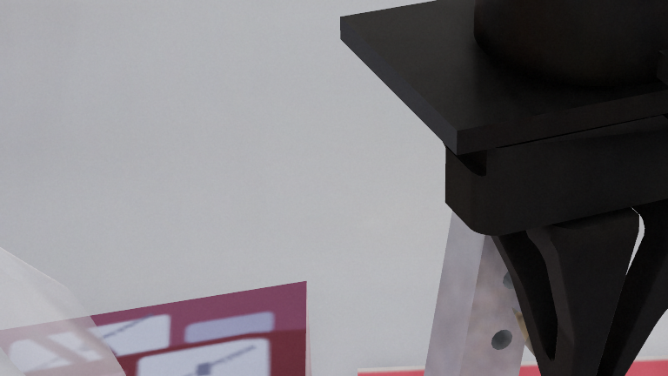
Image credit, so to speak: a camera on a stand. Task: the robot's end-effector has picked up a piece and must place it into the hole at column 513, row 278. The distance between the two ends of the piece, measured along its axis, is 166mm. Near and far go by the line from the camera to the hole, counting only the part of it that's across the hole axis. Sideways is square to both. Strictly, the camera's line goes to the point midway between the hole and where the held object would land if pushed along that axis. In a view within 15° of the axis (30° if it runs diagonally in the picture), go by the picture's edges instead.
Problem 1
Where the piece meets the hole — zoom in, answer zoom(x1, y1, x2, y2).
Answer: zoom(420, 236, 560, 376)
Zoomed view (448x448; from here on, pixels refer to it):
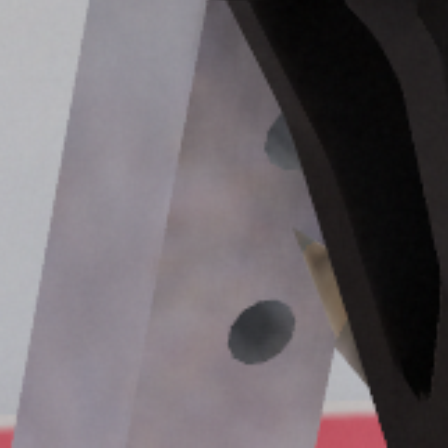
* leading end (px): (292, 226)
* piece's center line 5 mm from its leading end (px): (318, 258)
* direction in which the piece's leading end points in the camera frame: [-0.38, -0.48, 0.79]
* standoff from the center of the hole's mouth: 0 mm
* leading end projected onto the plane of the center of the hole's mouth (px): (289, 224)

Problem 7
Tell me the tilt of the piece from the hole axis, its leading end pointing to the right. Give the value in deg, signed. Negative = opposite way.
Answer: 1.5

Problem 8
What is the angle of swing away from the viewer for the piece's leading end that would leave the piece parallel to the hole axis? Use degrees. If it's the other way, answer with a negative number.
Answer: 1.5

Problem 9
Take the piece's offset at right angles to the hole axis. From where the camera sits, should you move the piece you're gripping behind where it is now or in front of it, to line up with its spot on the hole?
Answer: In front
